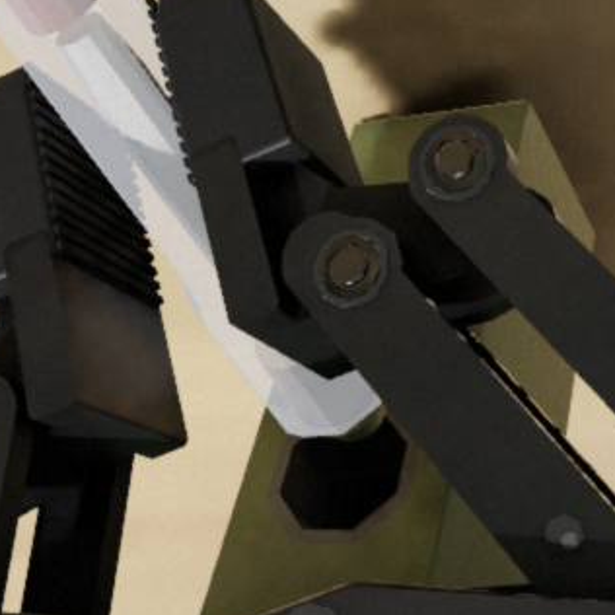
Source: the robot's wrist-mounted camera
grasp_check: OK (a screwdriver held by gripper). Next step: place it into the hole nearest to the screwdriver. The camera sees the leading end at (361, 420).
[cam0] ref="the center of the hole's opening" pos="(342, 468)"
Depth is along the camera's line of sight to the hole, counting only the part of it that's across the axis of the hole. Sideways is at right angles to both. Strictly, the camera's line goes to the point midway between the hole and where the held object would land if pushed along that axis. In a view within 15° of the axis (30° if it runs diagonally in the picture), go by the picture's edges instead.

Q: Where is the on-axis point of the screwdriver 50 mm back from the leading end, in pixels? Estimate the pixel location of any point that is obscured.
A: (91, 47)

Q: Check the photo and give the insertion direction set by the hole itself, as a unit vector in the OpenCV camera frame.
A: [0.40, 0.69, 0.60]

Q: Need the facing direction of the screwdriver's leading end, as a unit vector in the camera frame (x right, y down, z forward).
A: [0.44, 0.74, 0.51]

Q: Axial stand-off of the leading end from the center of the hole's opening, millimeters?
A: 7.6 mm

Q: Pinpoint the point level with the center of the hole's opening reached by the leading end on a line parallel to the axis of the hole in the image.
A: (391, 458)

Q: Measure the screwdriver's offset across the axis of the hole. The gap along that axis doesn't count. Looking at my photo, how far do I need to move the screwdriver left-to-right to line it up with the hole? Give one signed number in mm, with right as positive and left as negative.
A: -4.5 mm

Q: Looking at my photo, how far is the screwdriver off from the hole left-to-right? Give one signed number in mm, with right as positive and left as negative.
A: +4.5 mm

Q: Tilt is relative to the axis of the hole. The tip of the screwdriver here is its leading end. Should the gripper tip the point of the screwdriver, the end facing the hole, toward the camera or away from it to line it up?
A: Away from it

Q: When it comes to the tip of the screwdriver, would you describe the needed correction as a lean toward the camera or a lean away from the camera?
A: Away

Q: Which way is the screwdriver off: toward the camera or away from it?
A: Toward the camera, 3.2 mm.
